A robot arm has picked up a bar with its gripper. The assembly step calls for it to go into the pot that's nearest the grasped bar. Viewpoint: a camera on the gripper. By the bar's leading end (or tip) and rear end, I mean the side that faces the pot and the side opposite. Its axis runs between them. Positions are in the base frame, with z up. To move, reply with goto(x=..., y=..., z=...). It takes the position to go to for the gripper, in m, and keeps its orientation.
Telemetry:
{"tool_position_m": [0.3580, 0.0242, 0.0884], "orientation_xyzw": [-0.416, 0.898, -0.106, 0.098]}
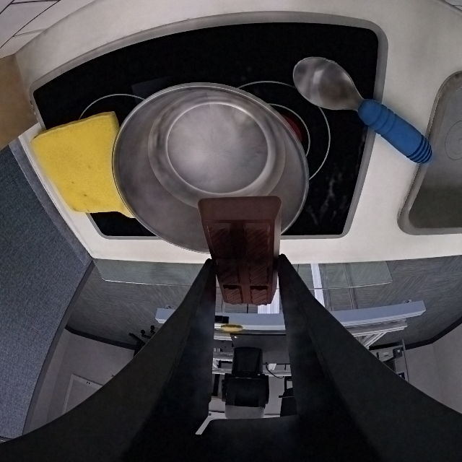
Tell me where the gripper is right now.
[0.3580, 0.0242, 0.0884]
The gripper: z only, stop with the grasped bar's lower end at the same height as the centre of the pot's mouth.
goto(x=0.3580, y=0.0242, z=0.0552)
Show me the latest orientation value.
[-0.416, 0.898, -0.106, 0.098]
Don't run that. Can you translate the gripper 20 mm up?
goto(x=0.3580, y=0.0242, z=0.1084)
